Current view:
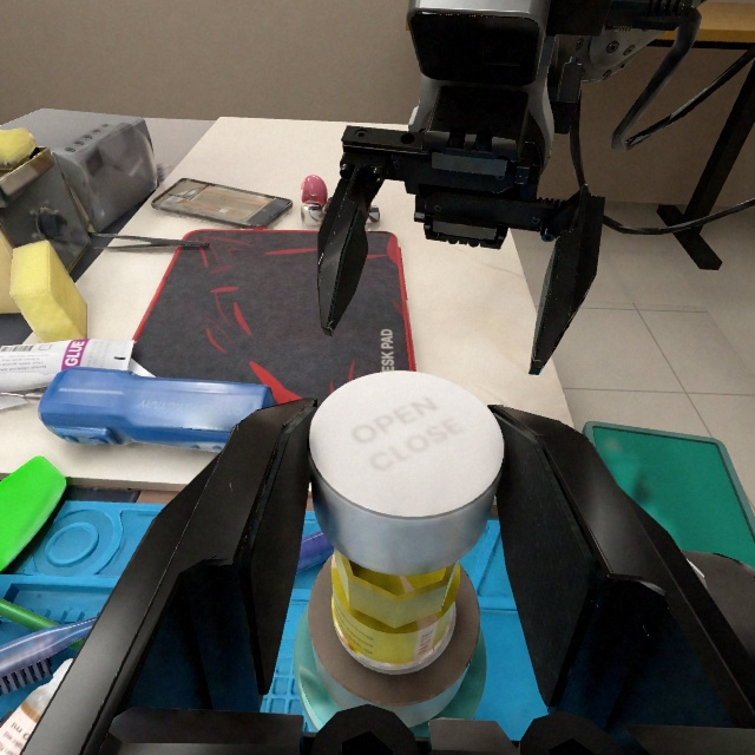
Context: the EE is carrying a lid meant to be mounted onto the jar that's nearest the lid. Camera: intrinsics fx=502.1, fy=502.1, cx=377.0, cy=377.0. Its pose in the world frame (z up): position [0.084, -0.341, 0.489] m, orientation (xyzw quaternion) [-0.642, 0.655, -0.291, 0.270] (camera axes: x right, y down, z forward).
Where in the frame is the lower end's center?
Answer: (400, 492)
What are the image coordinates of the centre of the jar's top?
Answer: (398, 536)
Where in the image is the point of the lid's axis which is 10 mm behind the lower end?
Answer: (403, 459)
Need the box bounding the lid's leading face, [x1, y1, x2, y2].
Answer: [312, 427, 489, 575]
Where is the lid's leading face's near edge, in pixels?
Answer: (393, 575)
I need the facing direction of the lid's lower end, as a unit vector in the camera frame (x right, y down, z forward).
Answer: [-0.02, 0.75, 0.66]
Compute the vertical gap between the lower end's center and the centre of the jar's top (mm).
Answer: 23.7
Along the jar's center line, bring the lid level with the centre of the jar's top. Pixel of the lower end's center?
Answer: (395, 551)
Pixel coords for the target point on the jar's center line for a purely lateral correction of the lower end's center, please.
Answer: (403, 476)
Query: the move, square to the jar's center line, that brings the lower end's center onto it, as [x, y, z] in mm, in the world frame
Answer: [3.6, -0.8, 0.0]
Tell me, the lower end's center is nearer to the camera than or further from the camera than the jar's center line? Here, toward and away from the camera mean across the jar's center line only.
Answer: nearer
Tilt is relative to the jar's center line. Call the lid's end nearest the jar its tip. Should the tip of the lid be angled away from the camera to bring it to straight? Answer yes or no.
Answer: yes
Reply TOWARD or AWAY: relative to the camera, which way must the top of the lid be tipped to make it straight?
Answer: TOWARD
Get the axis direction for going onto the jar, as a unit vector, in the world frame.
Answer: [0.00, 0.00, -1.00]
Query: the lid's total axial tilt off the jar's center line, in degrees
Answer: 2
